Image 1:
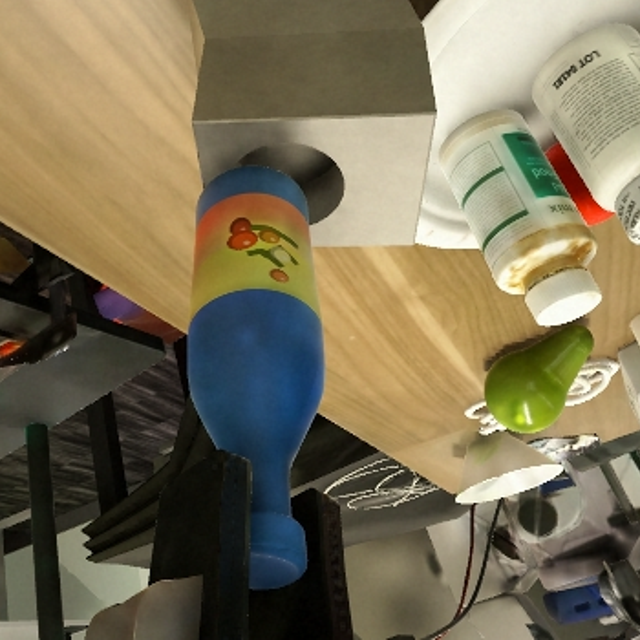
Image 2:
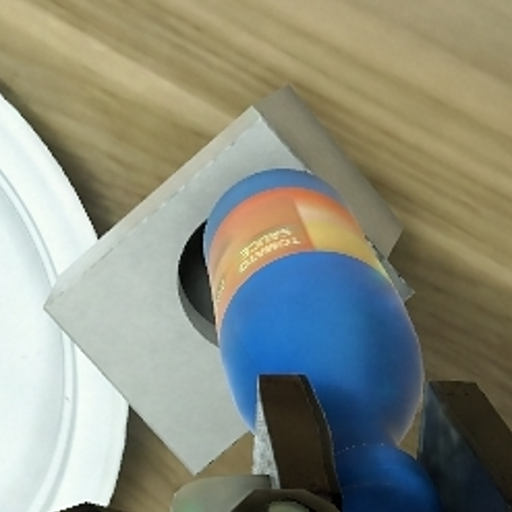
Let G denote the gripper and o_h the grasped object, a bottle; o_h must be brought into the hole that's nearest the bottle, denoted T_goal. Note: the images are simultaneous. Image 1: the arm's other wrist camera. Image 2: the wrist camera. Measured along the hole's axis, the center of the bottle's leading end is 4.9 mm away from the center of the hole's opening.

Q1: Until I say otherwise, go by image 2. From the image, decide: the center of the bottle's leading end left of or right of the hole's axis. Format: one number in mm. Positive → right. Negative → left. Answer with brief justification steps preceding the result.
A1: Leading end at (280, 241), hole at (255, 280)
Gap along the axis ≈ 4.9 mm
Pushed straight in, it lands at (278, 237)
Its miss has a component of 22.5 px right
Scale that way ≈ 4.64 px/mm
Offset = 22.5 / 4.64 = 4.8 mm
Answer: 4.8
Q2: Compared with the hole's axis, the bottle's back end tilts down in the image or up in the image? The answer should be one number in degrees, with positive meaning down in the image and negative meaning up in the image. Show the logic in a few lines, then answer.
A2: Leading end at (280, 241)
50 mm back along its center line: (314, 338)
If it were straight, that would be at (303, 291)
The difference has a component of 48.2 px down in the image
At about 5.71 px/mm, that's 48.2 / 5.71 = 8.4 mm
Its back end leans asin(8.4 / 50) = 10° that way, so its leading end points up in the image
Answer: 10
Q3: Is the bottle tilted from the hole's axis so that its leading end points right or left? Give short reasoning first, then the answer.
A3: Leading end at (280, 241)
50 mm back along its center line: (314, 338)
If it were straight, that would be at (303, 291)
The difference has a component of 12.1 px right
At about 5.85 px/mm, that's 12.1 / 5.85 = 2.1 mm
Its back end leans asin(2.1 / 50) = 2° that way, so its leading end points left
Answer: Left
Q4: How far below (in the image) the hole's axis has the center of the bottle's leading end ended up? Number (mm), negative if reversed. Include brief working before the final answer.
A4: Leading end at (280, 241), hole at (255, 280)
Gap along the axis ≈ 4.9 mm
Pushed straight in, it lands at (278, 237)
Its miss has a component of 43.5 px up in the image
Scale that way ≈ 4.56 px/mm
Offset = 43.5 / 4.56 = 9.5 mm
Answer: -9.5
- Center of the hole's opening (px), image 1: (285, 188)
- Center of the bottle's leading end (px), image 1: (251, 211)
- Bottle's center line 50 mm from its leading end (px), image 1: (255, 335)
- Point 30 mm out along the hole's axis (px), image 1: (282, 268)
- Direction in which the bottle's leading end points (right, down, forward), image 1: [0.02, -0.70, 0.71]
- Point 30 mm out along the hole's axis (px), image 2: (264, 312)
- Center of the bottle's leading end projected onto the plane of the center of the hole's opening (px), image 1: (252, 199)
